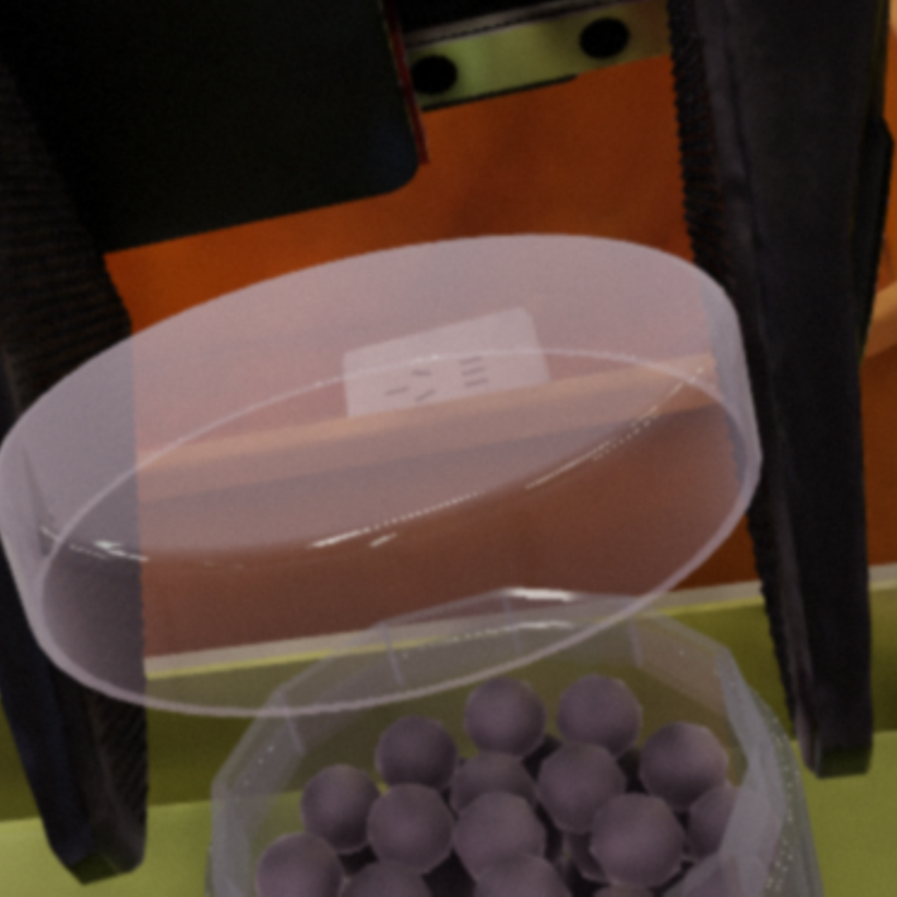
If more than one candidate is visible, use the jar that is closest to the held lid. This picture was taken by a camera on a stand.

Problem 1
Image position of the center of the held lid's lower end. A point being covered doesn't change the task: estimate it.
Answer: x=385, y=501

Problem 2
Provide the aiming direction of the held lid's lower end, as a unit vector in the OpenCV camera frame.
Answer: [0.24, 0.92, 0.32]

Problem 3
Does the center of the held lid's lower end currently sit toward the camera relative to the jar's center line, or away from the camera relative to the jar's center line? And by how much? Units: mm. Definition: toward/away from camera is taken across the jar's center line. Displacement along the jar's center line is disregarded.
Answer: toward, 6.9 mm

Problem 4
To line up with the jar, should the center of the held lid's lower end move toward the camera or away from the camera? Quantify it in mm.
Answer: away, 6.9 mm

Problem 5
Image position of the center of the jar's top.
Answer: x=478, y=763

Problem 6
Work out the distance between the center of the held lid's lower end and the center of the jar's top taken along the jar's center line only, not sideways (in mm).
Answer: 34.2 mm

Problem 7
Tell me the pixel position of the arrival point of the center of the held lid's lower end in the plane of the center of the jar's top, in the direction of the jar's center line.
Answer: x=480, y=816

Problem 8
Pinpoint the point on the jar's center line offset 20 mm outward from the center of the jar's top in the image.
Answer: x=426, y=590

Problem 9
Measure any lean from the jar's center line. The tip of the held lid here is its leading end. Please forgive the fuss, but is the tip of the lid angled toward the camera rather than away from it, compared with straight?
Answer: Yes

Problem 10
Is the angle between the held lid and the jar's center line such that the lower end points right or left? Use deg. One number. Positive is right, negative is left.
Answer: -2

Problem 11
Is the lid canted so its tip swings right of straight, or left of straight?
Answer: Left

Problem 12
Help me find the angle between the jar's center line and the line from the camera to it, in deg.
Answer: 50°
